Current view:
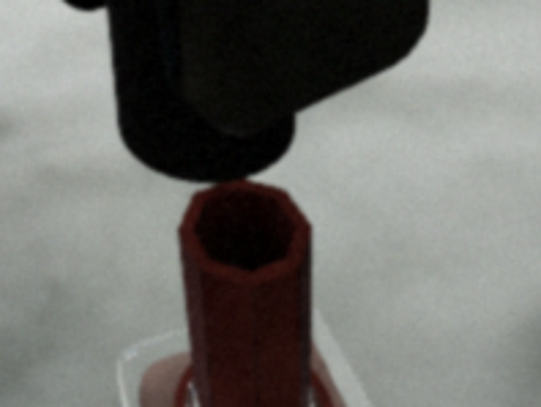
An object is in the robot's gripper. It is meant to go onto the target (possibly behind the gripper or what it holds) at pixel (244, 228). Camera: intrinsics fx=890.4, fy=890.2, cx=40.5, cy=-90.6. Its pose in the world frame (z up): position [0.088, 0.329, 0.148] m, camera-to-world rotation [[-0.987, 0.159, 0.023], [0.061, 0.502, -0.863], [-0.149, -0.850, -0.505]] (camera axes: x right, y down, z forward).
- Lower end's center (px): (205, 121)
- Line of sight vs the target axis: 39°
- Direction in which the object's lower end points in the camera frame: [0.11, 0.88, 0.45]
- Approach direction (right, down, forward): [0.15, 0.85, 0.51]
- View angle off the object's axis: 49°
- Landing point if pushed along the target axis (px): (210, 190)
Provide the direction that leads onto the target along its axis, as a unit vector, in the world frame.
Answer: [0.00, 0.00, -1.00]
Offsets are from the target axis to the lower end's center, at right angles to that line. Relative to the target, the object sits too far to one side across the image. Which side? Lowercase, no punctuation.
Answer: left
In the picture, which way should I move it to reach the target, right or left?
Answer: right
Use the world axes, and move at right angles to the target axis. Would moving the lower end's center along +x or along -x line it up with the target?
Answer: -x
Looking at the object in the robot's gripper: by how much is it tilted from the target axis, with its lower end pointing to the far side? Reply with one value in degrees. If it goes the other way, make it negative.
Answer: -4
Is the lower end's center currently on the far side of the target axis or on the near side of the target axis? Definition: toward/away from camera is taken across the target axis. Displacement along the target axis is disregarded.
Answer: Far side
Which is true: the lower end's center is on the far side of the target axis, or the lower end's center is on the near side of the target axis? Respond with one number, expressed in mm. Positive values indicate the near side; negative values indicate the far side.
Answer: -4.6
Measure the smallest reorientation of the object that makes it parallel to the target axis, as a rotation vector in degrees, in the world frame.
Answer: [-3, 2, 0]
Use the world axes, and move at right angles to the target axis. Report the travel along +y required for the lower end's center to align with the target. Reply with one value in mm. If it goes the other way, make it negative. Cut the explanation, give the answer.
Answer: 5.1
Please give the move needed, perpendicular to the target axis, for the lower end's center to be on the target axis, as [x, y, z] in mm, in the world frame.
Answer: [-2.2, 5.1, 0.0]
